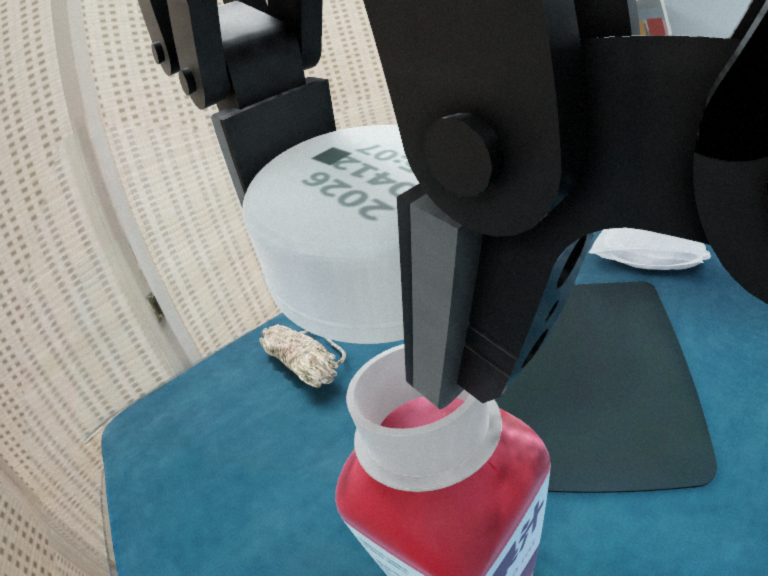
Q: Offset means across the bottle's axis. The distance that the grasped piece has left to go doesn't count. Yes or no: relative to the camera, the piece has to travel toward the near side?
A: No
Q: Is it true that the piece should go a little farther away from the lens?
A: Yes
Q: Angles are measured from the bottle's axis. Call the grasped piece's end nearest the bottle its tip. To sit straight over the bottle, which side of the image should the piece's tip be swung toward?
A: Right
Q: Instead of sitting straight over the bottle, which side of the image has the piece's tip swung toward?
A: Left
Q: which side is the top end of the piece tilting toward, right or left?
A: right
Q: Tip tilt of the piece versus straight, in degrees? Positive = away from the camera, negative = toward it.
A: +23°
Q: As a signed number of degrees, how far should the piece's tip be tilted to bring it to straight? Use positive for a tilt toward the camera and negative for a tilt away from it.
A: +23°
